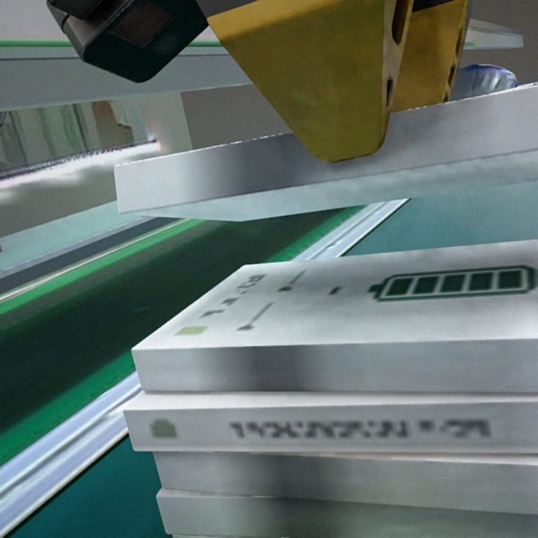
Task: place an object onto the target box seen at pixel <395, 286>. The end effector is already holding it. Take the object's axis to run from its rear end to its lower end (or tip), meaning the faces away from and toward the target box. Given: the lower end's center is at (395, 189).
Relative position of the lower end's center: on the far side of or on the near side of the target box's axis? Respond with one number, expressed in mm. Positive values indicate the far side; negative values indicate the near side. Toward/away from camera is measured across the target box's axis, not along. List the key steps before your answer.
Lower end at (395, 189), target box at (395, 286)
Gap along the axis ≈ 27.0 mm
Pushed straight on, it lands at (408, 280)
Its miss has a component of 4.9 px to the far side
Scale that way ≈ 1.05 px/mm
Offset = 4.9 / 1.05 = 4.7 mm
Answer: 4.7
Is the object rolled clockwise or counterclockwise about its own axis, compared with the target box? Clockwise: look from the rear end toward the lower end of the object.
counterclockwise
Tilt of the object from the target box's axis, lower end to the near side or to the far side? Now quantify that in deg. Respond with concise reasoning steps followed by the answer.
If it were straight, the object would be seen about 81° from end-on
It's seen about 95° from end-on
Its rear end leans 95 - 81 = 14° to the far side, so its lower end points to the near side
Answer: near side, 14 degrees
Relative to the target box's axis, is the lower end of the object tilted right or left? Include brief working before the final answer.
Lower end at (395, 189)
10 mm back along its center line: (391, 154)
If it were straight, that would be at (390, 154)
The difference has a component of 1.3 px right
At about 3.67 px/mm, that's 1.3 / 3.67 = 0.4 mm
Its rear end leans asin(0.4 / 10) = 2° that way, so its lower end points left
Answer: left
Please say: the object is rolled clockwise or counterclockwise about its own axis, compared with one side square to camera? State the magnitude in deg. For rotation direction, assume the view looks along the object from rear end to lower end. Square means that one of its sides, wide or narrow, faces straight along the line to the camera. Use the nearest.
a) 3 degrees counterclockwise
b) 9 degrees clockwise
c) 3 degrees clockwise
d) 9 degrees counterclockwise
b
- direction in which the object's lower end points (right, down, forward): [0.11, 0.99, 0.01]
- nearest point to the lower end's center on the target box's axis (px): (381, 194)
